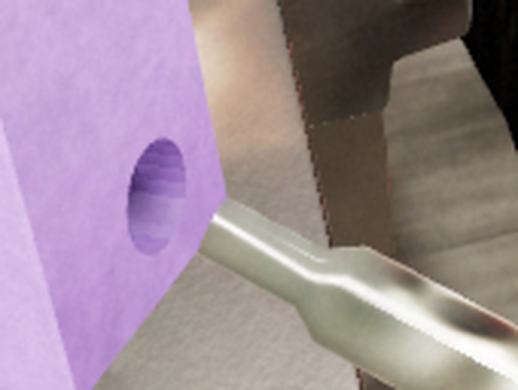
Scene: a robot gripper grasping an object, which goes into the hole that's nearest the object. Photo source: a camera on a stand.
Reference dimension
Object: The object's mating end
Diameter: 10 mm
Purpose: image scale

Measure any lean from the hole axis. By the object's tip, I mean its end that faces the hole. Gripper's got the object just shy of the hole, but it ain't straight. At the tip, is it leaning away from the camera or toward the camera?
Toward

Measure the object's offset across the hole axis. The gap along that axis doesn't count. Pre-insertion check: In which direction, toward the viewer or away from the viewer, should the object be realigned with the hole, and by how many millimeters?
Away from the viewer, 5 mm

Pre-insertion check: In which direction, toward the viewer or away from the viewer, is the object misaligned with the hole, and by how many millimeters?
Toward the viewer, 5 mm

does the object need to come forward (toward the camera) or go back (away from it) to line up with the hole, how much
back, 5 mm

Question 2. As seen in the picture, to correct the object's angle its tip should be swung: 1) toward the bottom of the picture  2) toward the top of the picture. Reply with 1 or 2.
1

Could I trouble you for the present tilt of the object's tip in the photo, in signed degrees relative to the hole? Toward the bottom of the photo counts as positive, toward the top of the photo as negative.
-19°

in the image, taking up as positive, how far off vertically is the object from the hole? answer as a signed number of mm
-2 mm
